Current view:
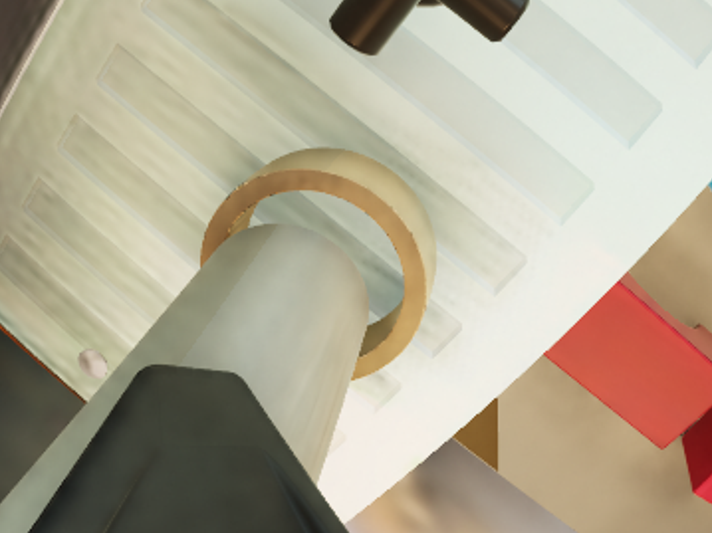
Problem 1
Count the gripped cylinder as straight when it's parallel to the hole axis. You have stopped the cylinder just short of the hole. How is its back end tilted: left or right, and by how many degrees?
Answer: Right, 4°

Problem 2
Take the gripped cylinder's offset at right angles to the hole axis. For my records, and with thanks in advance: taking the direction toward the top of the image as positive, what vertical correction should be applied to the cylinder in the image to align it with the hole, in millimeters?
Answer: +2.5 mm

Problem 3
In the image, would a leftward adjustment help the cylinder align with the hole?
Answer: No

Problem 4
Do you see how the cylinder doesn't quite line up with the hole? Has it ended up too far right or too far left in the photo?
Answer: It's ended up too far left.

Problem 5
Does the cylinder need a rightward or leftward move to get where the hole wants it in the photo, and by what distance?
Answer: Rightward, 3.2 mm
